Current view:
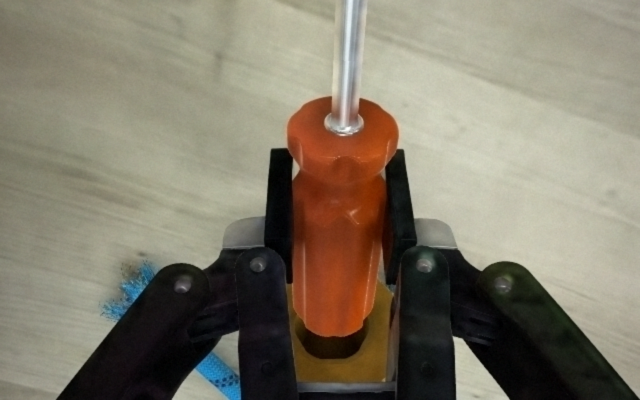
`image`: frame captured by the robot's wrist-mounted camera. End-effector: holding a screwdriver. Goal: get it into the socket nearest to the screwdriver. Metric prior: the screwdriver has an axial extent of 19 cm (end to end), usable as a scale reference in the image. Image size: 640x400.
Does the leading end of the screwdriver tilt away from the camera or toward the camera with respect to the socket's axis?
Toward

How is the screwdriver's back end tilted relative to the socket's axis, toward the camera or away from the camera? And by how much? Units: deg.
Away, 4°

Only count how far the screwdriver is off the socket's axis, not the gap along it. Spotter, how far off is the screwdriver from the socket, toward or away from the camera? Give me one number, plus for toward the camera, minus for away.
+2.8 mm

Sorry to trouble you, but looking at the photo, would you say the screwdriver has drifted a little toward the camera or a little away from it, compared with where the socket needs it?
toward
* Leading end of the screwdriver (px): [332, 307]
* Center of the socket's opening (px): [331, 324]
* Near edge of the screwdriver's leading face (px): [330, 339]
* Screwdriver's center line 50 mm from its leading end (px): [338, 215]
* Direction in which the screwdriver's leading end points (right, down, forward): [-0.02, 0.72, 0.70]
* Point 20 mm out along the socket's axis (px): [333, 299]
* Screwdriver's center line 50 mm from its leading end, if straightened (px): [337, 225]
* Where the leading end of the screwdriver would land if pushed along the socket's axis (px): [331, 330]
